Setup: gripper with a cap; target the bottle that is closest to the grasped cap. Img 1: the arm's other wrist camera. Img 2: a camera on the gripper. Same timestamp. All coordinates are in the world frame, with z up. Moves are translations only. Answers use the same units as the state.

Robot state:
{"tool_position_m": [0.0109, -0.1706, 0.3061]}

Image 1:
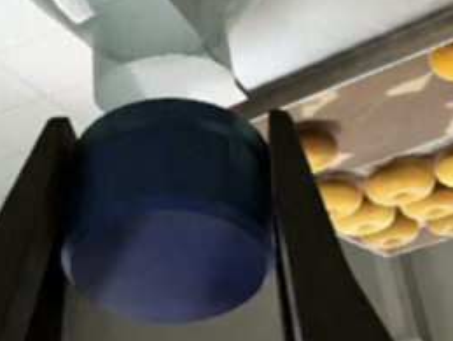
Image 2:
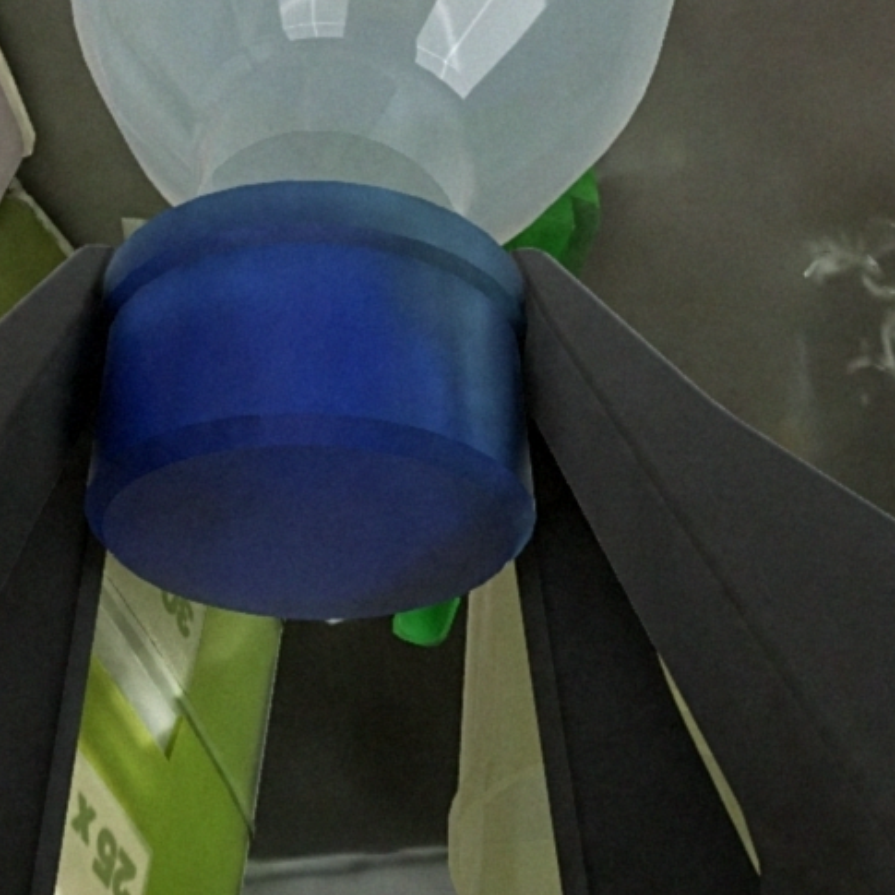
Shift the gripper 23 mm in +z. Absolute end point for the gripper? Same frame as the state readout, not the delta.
[0.0109, -0.1706, 0.3291]
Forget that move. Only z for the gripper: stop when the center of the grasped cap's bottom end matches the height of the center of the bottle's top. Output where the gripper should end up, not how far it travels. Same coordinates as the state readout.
[0.0109, -0.1706, 0.2926]
